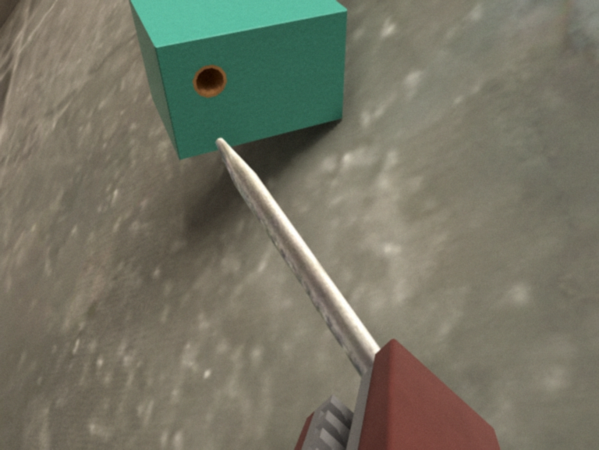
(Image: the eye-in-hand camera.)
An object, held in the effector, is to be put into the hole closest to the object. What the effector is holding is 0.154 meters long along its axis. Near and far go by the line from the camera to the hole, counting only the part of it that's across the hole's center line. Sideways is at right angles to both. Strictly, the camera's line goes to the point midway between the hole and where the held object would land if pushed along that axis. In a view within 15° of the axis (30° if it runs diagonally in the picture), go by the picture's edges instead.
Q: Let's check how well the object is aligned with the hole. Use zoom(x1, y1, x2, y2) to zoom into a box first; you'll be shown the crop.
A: zoom(140, 40, 340, 240)
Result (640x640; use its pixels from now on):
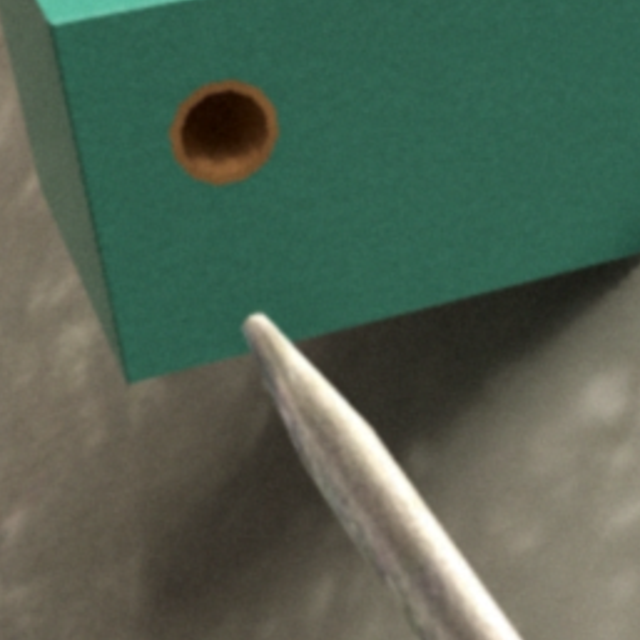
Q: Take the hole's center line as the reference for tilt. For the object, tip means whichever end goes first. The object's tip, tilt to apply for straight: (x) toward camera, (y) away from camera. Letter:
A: y
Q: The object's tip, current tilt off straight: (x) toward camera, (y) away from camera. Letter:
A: x
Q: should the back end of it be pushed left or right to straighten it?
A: left
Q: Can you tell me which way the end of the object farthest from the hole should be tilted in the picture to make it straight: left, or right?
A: Left
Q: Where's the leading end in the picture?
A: [255, 325]
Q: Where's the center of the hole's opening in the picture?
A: [224, 133]
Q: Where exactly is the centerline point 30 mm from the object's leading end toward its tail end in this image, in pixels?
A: [449, 609]
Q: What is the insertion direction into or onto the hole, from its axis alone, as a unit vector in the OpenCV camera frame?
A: [-0.40, -0.63, 0.67]
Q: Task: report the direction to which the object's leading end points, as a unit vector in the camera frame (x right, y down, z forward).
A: [-0.49, -0.67, 0.56]
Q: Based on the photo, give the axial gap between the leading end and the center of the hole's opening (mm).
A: 27.0 mm
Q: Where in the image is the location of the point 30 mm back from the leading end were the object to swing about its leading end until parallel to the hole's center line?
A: [402, 589]
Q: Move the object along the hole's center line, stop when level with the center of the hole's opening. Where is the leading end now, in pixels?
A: [159, 153]
